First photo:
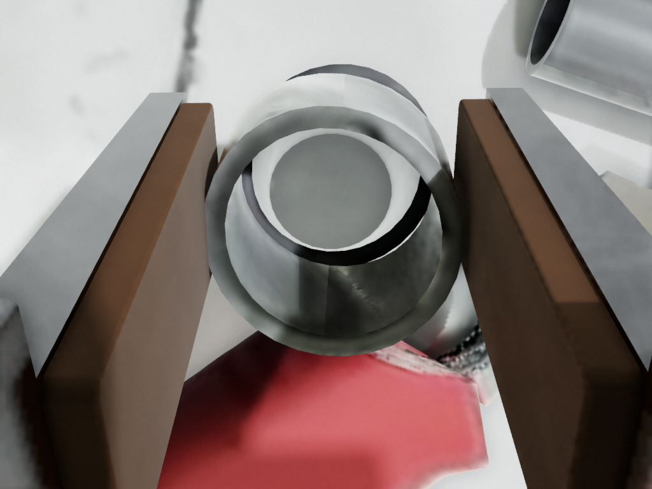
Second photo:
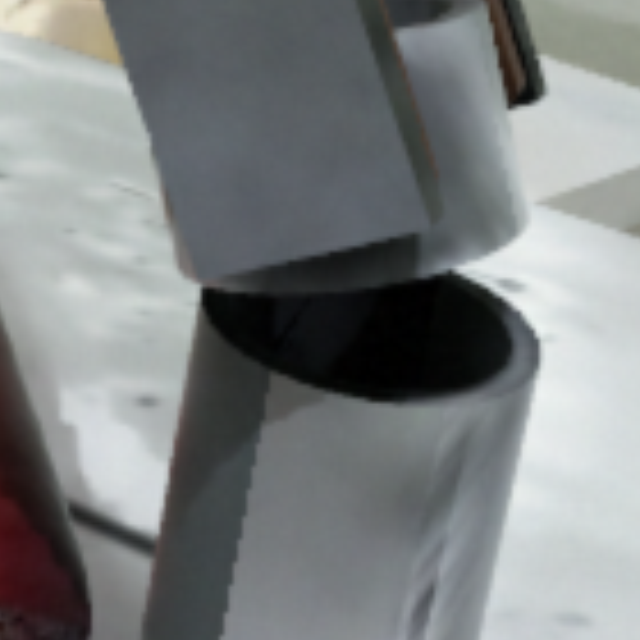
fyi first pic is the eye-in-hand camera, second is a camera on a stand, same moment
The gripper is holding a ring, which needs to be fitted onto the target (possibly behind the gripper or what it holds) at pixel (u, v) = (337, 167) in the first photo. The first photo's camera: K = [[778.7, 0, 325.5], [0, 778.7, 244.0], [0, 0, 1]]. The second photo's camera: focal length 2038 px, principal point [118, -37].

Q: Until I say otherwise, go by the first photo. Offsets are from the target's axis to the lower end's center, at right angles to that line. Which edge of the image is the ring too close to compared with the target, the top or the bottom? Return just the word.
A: bottom
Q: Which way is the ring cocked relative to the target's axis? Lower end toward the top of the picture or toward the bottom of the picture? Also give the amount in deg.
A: Up, 21 degrees
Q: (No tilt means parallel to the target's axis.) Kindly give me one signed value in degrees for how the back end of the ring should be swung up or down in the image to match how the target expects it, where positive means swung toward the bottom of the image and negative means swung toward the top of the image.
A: -21°
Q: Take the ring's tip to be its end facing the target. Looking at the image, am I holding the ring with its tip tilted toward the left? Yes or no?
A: No
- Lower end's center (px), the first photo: [336, 180]
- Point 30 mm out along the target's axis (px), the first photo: [361, 135]
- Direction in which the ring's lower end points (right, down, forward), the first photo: [0.02, -0.36, 0.93]
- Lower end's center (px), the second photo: [355, 247]
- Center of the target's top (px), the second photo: [369, 315]
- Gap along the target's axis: 4.6 mm
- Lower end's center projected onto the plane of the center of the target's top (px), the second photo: [345, 305]
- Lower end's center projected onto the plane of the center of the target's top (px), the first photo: [333, 182]
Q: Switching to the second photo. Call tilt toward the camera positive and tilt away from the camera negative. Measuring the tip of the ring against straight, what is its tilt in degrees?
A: +9°
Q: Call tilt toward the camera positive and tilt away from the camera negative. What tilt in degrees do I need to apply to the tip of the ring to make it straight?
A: -9°
